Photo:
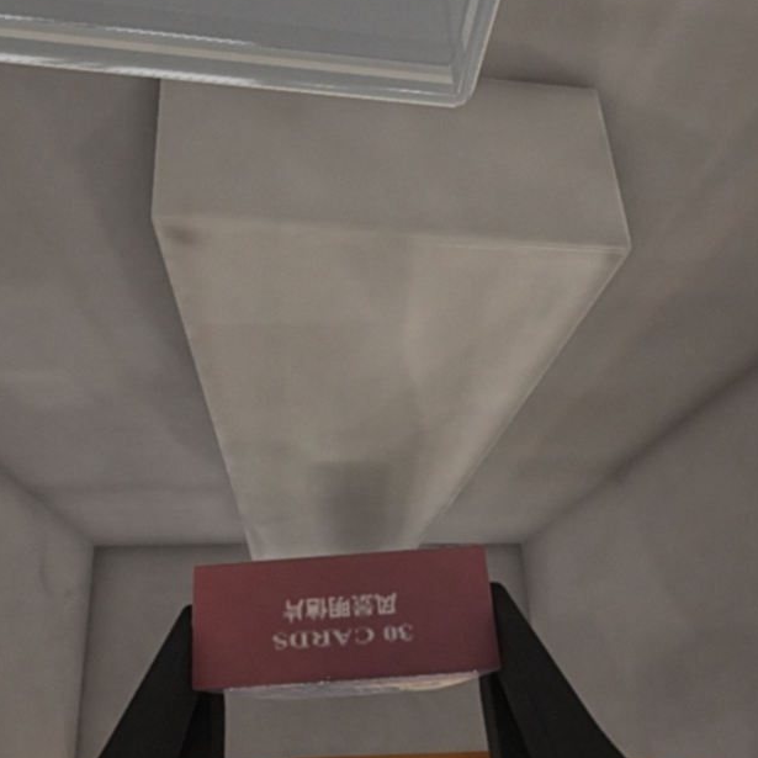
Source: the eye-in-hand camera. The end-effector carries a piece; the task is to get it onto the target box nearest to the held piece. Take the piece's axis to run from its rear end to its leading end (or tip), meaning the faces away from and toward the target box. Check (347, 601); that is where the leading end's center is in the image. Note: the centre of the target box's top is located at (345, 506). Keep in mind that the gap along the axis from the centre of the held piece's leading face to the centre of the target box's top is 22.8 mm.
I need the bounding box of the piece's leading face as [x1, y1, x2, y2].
[191, 540, 485, 633]
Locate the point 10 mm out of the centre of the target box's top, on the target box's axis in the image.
(346, 543)
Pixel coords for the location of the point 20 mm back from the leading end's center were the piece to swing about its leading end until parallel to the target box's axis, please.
(350, 678)
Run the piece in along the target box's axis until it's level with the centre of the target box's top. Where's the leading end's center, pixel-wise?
(344, 520)
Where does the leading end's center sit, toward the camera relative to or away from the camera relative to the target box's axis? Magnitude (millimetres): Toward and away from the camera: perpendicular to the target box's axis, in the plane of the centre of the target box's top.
away, 9.7 mm
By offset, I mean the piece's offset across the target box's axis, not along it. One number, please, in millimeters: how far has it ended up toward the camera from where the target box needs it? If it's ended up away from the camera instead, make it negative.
-9.7 mm
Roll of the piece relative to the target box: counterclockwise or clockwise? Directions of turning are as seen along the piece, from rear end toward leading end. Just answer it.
counterclockwise
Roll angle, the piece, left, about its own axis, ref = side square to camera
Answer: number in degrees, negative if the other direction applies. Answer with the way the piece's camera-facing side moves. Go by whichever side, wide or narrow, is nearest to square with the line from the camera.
+2
